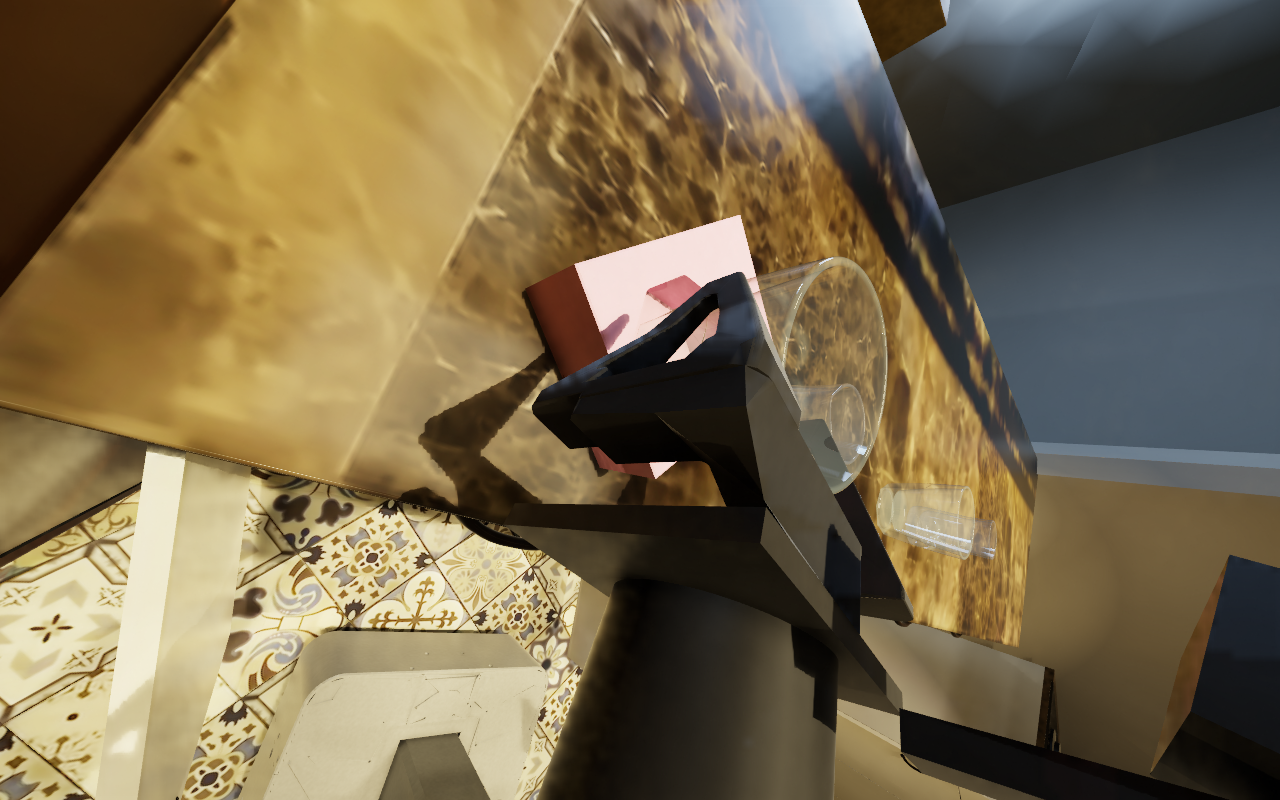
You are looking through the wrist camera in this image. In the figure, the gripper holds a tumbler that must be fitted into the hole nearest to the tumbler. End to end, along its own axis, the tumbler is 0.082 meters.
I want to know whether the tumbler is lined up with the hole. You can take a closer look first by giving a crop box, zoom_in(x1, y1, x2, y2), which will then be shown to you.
zoom_in(490, 220, 930, 660)
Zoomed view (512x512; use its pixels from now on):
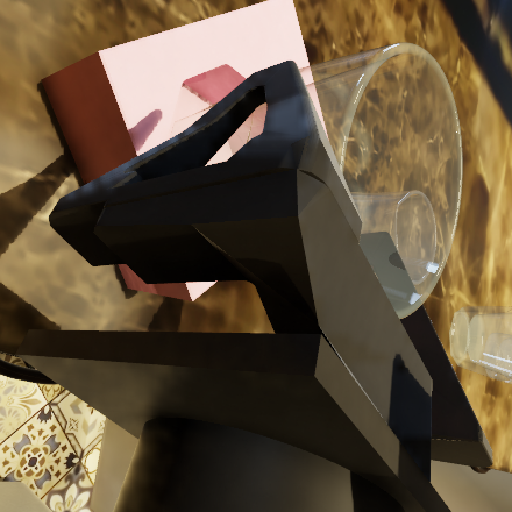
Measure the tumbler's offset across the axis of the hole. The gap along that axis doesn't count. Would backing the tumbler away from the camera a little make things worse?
No
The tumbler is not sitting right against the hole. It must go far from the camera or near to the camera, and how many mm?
Far from the camera, by 16.0 mm.
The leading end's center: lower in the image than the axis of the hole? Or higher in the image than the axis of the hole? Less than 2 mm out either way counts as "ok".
lower
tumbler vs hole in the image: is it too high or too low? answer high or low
low
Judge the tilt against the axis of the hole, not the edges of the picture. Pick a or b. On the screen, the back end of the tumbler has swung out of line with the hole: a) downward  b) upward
a
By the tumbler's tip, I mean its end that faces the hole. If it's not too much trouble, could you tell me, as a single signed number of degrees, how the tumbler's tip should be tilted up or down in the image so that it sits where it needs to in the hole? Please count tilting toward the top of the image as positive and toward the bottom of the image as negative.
-4.3°
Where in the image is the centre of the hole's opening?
[230, 148]
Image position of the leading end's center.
[212, 179]
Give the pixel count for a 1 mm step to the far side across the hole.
1.5
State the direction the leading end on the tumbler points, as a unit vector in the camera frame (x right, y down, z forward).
[-0.65, -0.07, 0.76]
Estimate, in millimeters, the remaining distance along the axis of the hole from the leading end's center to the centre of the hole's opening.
2.8 mm
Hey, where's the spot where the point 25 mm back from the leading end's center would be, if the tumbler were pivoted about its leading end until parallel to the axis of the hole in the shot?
[259, 175]
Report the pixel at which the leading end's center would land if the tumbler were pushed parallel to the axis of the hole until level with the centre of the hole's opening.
[207, 179]
